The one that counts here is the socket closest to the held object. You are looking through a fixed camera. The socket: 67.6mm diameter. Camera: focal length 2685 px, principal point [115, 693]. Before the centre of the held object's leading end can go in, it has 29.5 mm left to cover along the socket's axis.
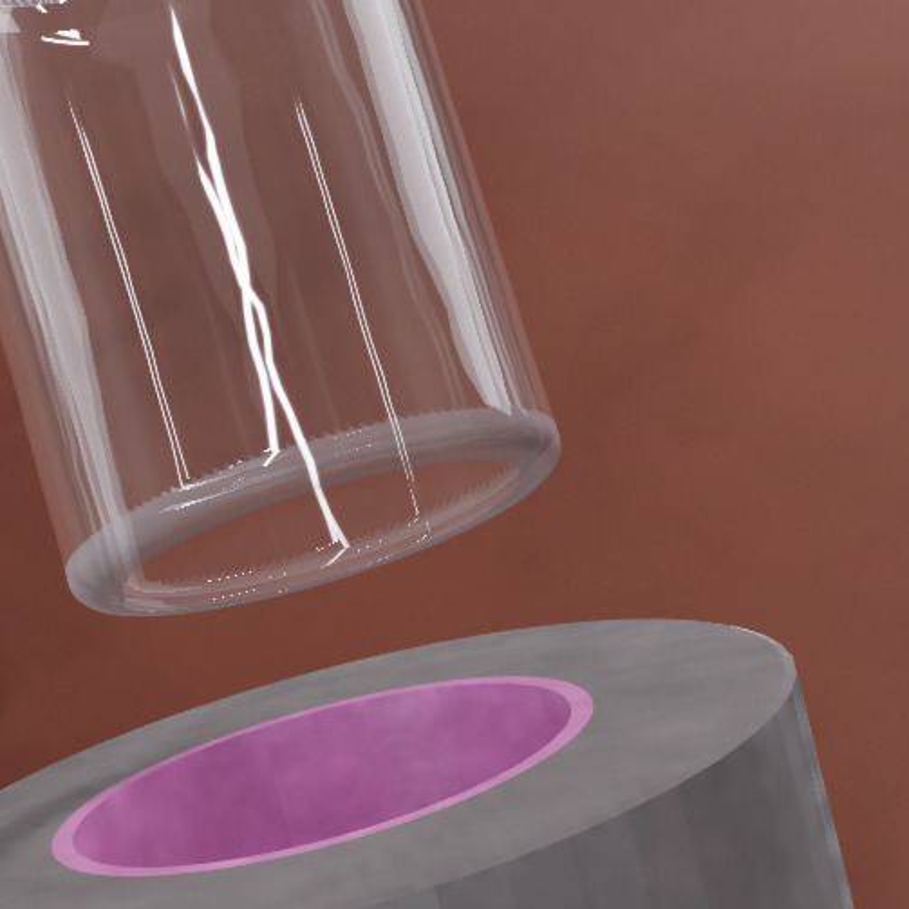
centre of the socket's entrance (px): [318, 770]
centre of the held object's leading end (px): [319, 538]
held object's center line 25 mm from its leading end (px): [266, 359]
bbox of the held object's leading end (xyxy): [79, 443, 563, 621]
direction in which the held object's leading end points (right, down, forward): [0.27, 0.95, -0.18]
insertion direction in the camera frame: [0.28, 0.94, 0.20]
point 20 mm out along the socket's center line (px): [277, 626]
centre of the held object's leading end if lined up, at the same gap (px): [258, 557]
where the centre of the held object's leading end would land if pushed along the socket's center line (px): [378, 751]
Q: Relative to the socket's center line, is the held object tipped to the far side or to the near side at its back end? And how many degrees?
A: 21° to the far side
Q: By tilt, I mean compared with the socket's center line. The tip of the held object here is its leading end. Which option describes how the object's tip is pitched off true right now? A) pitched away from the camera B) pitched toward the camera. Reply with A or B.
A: B
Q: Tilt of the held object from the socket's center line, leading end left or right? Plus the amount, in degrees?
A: 1° right
